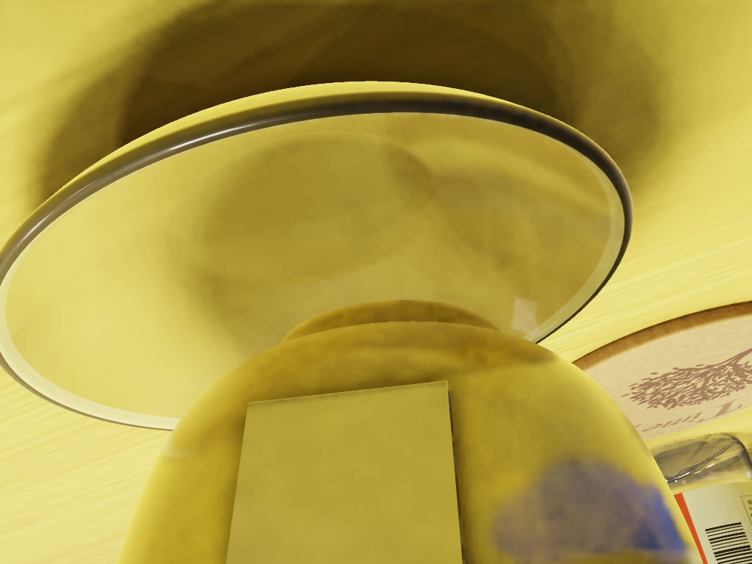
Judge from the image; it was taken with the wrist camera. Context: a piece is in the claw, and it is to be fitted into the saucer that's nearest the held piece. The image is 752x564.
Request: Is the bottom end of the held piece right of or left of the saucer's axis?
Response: right

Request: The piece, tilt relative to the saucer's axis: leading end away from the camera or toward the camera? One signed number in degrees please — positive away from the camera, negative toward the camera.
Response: 0

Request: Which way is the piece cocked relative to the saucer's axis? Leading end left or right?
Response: right
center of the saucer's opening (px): (325, 313)
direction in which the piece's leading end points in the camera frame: [-0.04, -0.88, 0.47]
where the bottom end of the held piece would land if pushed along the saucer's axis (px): (381, 302)
